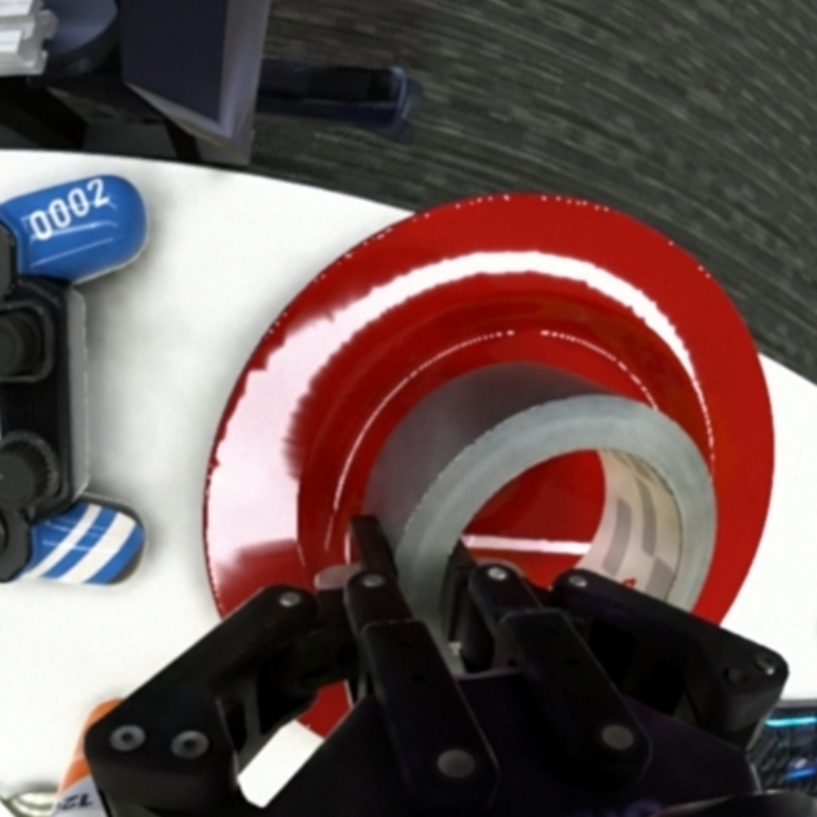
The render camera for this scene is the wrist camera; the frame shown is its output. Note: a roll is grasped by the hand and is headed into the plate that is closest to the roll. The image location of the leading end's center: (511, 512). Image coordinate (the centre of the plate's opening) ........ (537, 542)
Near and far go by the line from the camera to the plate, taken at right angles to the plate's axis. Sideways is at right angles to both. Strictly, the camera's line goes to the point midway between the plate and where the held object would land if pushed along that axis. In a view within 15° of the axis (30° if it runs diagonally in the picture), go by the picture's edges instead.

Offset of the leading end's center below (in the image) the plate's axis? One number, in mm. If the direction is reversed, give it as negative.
-1
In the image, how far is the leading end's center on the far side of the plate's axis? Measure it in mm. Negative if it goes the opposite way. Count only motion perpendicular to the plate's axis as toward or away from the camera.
-31
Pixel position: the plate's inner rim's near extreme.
(304, 312)
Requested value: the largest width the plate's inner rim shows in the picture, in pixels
587 px
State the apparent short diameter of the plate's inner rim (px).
512 px
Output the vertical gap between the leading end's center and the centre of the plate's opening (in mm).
21 mm
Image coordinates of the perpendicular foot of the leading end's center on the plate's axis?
(558, 566)
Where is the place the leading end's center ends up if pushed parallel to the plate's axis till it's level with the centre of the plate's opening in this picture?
(491, 491)
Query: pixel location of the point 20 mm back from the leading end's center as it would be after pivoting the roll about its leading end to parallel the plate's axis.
(533, 536)
